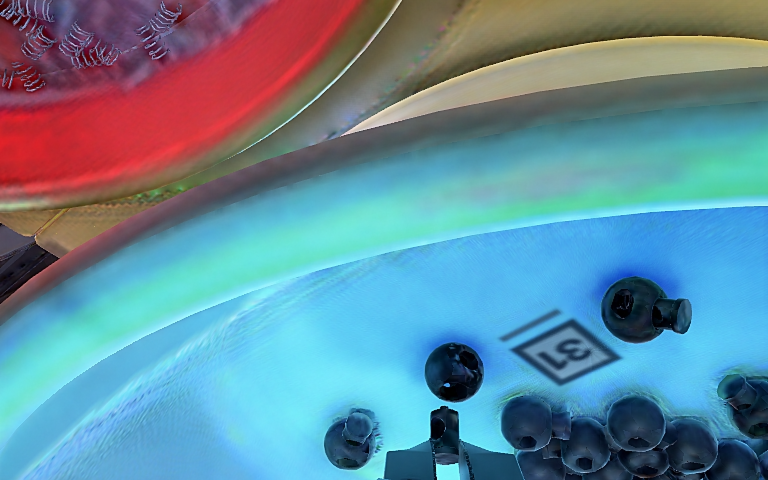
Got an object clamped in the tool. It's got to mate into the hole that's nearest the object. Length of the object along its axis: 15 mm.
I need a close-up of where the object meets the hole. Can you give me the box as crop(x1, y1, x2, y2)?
crop(370, 330, 520, 480)
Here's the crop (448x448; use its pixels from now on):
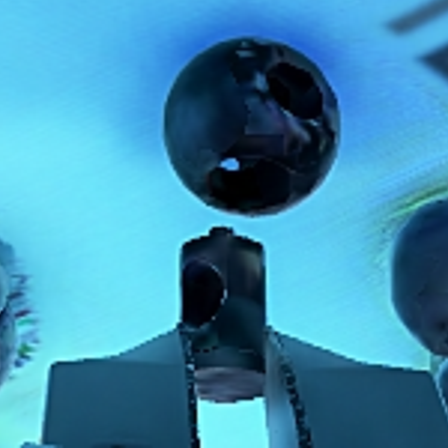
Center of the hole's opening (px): (250, 184)
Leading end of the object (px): (221, 230)
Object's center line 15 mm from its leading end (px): (224, 381)
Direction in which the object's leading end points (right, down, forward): [0.03, -0.81, 0.58]
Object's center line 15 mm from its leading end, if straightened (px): (219, 370)
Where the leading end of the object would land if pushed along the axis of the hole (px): (223, 165)
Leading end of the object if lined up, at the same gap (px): (249, 249)
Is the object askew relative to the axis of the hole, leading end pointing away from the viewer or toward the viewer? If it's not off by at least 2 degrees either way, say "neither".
Toward
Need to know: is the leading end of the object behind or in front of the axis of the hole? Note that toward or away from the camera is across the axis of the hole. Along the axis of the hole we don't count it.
In front
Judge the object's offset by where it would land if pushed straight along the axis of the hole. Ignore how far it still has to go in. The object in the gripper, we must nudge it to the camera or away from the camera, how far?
Away from the camera, 3.1 mm.
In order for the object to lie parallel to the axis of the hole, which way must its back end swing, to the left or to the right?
Left
